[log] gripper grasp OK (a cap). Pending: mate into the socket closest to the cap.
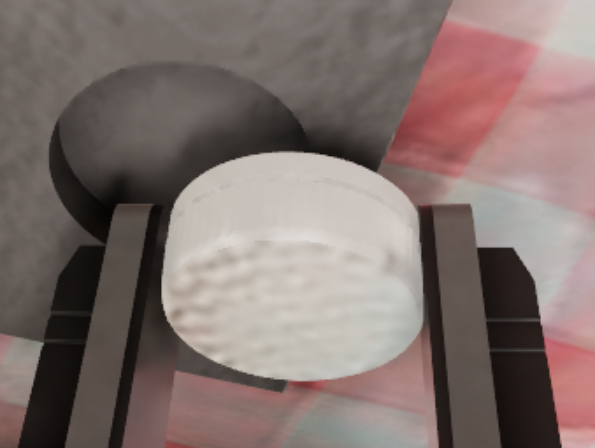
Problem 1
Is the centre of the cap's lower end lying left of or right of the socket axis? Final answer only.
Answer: Right
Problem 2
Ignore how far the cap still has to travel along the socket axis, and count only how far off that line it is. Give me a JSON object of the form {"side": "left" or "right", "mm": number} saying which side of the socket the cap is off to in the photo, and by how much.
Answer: {"side": "right", "mm": 17.2}
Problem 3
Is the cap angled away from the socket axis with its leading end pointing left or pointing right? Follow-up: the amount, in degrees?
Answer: Right, 1 deg
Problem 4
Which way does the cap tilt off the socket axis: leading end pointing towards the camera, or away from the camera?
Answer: Towards
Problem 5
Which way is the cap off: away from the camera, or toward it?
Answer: away
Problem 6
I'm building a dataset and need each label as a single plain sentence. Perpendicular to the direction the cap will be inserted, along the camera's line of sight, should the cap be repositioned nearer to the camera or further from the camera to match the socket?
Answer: It should be repositioned nearer to the camera.
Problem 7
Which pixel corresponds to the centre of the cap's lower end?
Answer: [294, 234]
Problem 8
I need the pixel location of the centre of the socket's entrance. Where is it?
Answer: [180, 171]
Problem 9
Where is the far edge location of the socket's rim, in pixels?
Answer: [177, 267]
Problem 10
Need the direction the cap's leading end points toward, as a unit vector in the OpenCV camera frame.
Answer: [0.09, -0.68, 0.72]
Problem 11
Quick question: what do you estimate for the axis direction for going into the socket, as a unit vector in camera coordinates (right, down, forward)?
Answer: [0.07, -0.55, 0.83]
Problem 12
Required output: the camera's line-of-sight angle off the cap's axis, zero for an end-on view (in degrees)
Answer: 53 deg
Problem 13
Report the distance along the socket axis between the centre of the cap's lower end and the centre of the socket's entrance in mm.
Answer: 10.3 mm
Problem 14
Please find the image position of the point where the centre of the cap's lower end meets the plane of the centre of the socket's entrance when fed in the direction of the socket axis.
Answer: [295, 186]
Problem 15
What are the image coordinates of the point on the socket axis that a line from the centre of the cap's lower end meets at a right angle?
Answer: [174, 218]
